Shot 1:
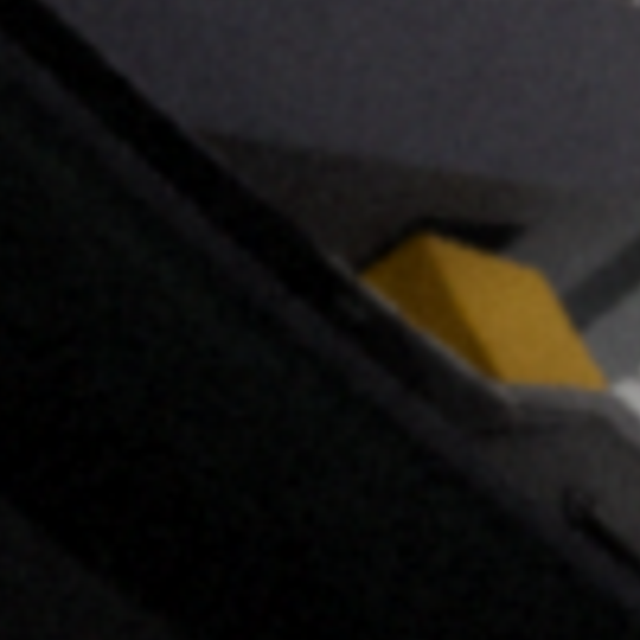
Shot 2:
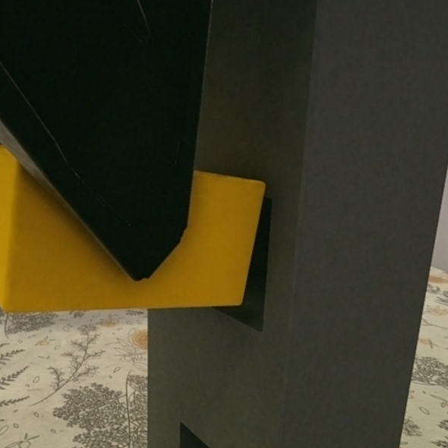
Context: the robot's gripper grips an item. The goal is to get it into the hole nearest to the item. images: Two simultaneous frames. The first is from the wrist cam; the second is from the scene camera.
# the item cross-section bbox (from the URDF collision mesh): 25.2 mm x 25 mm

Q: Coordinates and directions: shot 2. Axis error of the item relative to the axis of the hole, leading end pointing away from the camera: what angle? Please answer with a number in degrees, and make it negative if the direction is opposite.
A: 3

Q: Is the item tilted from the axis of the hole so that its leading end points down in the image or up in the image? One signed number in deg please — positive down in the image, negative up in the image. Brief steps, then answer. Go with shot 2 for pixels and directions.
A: Leading end at (216, 232)
30 mm back along its center line: (93, 225)
If it were straight, that would be at (93, 252)
The difference has a component of 25.8 px up in the image
At about 5.19 px/mm, that's 25.8 / 5.19 = 5.0 mm
Its back end leans asin(5.0 / 30) = 10° that way, so its leading end points down in the image
Answer: 10

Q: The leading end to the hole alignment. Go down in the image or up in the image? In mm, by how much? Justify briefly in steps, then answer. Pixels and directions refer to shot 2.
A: Leading end at (216, 232), hole at (221, 251)
Gap along the axis ≈ 3.8 mm
Pushed straight in, it lands at (229, 230)
Its miss has a component of 19.6 px up in the image
Scale that way ≈ 4.38 px/mm
Offset = 19.6 / 4.38 = 4.5 mm
Answer: Down, 4.5 mm

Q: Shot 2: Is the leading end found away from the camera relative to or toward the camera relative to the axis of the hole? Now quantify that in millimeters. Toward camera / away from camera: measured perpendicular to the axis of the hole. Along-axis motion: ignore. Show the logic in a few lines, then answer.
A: Shot 2: leading end at (216, 232), hole at (221, 251)
Shot 1: leading end at (389, 317), hole at (378, 301)
Let g be the gap along the axis, d the offset away from shot 2's camera, and s the offset downward in shot 2
s ≈ -4.5 mm
In shot 2 it looks 0.3 mm out along the axis: 0.78 g + 0.62 d + 0.02 s = 0.3
In shot 1 it looks 0.1 mm across the axis (right is positive): -0.75 d + 0.66 s = 0.1
Solving: g = 3.8 mm, d = -4.1 mm
Answer: Toward, 4.1 mm

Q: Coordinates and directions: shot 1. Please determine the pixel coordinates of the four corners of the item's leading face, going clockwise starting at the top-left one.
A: (228, 369), (418, 226), (539, 266), (365, 394)

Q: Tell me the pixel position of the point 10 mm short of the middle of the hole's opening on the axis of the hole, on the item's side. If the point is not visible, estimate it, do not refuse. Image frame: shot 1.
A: (427, 377)

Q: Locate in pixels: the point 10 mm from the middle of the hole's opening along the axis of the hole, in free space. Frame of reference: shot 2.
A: (185, 258)

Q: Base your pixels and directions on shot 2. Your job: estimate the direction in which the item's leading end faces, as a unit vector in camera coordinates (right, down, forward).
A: [0.88, 0.02, 0.48]

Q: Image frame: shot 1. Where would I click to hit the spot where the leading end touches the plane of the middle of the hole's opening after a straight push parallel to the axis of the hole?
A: (370, 288)
